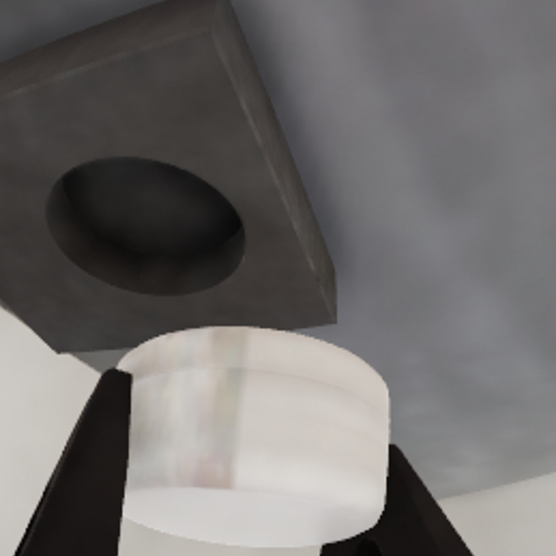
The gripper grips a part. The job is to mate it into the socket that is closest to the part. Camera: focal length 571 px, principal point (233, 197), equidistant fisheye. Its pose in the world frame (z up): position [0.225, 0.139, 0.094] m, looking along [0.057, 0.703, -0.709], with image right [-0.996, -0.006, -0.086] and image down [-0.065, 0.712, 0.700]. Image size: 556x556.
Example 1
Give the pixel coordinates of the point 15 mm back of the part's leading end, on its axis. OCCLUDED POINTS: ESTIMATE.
(241, 487)

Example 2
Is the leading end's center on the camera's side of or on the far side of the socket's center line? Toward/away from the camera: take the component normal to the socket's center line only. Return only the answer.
camera's side

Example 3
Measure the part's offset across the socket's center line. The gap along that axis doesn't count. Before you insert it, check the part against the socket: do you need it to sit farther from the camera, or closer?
Farther

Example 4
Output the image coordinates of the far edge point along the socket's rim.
(140, 293)

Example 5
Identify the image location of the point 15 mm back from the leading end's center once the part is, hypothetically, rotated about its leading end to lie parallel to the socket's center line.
(243, 487)

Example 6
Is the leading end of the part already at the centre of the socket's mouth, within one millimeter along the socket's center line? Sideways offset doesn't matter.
no

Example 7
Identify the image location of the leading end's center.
(251, 395)

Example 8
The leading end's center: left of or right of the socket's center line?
right

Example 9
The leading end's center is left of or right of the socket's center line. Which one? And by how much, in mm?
23 mm right

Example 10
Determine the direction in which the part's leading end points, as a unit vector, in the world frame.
[-0.01, 0.00, -1.00]

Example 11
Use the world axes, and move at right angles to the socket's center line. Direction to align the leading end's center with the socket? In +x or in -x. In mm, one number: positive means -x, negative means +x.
-25

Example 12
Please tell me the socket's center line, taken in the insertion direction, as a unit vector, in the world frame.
[0.00, 0.00, -1.00]

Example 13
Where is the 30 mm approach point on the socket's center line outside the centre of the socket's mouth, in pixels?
(112, 360)

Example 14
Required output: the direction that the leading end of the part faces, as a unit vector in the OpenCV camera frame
[0.10, -0.70, 0.71]

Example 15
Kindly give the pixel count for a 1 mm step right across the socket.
4.7

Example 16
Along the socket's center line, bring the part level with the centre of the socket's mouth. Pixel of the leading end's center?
(264, 216)
